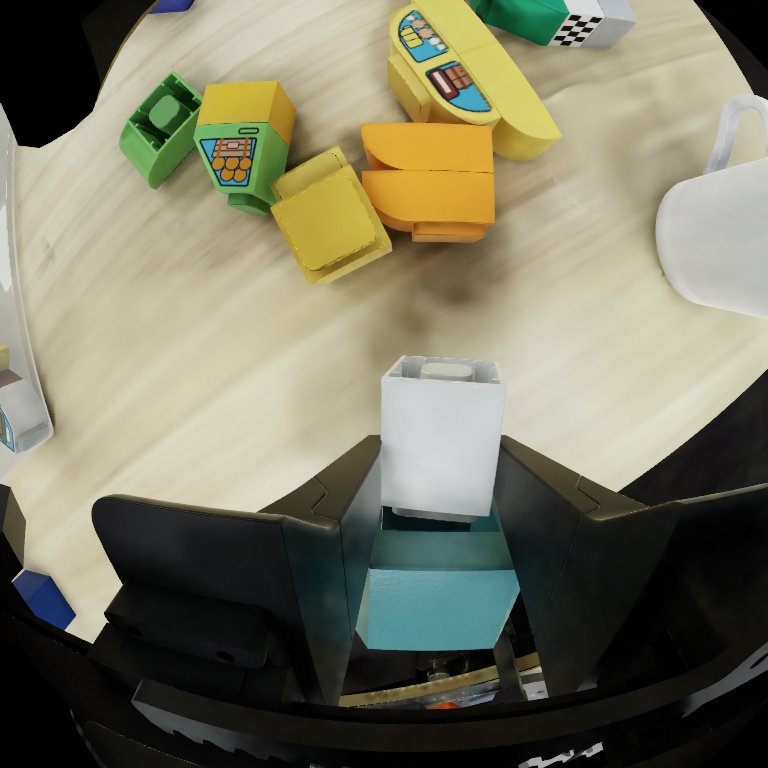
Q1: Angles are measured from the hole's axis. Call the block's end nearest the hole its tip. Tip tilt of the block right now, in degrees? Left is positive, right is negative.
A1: -2°

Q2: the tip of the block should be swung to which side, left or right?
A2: left

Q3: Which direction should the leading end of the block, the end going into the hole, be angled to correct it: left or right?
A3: left

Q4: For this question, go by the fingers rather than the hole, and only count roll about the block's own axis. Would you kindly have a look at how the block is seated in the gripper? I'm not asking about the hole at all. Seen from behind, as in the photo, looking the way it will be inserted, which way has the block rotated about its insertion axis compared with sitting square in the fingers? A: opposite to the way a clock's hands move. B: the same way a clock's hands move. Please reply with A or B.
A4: B

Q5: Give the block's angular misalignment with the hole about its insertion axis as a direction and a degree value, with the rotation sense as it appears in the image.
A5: clockwise 11 deg
